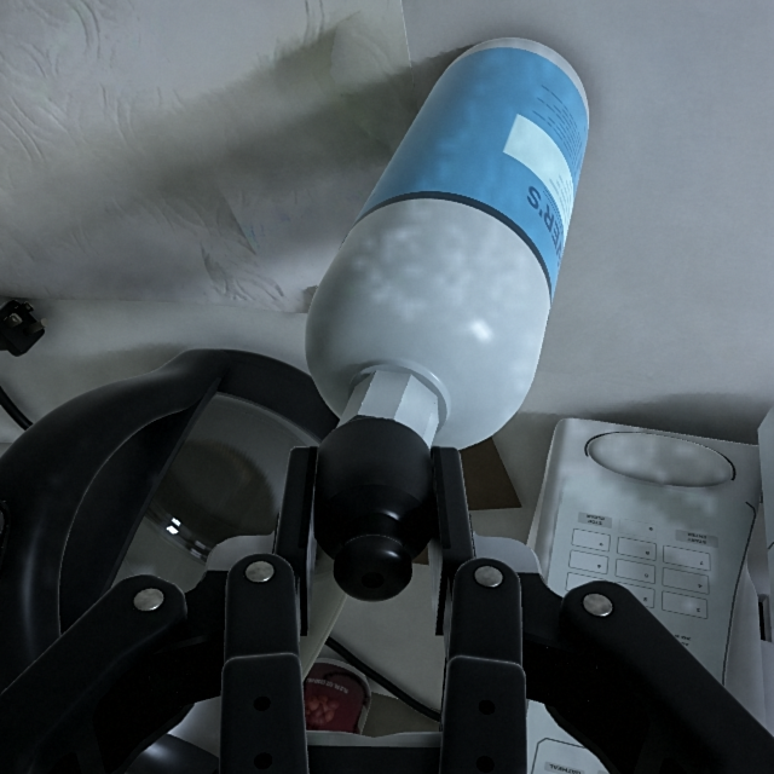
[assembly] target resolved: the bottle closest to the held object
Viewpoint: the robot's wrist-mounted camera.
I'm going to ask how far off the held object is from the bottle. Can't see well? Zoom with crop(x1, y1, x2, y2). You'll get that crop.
crop(240, 370, 500, 630)
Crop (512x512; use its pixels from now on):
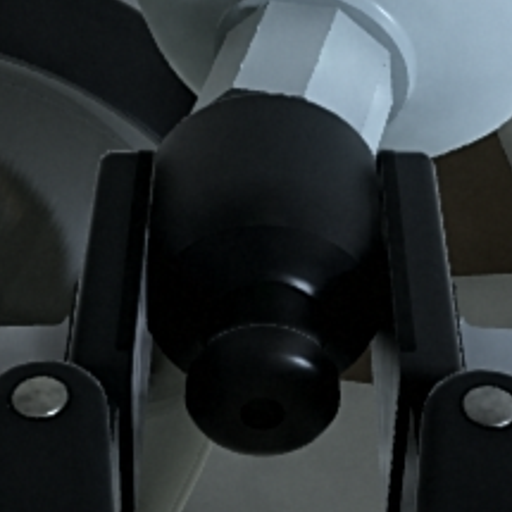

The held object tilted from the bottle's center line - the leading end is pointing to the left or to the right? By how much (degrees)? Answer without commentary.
left, 13 deg

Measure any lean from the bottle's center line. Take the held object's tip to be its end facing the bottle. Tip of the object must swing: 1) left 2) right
2

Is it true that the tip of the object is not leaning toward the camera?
Yes

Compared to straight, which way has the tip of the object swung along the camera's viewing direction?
Away from the camera

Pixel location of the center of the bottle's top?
(275, 155)

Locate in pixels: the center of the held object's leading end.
(264, 184)

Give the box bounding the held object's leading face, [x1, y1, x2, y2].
[147, 88, 380, 273]

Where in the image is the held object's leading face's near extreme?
(293, 91)

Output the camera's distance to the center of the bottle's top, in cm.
19.5 cm

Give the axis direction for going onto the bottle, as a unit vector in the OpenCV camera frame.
[0.27, -0.65, 0.71]

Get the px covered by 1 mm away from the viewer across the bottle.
5.5

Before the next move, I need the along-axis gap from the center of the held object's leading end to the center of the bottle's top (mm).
4.8 mm

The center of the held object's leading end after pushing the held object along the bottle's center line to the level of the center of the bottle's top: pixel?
(275, 155)

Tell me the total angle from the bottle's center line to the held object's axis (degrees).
19 deg
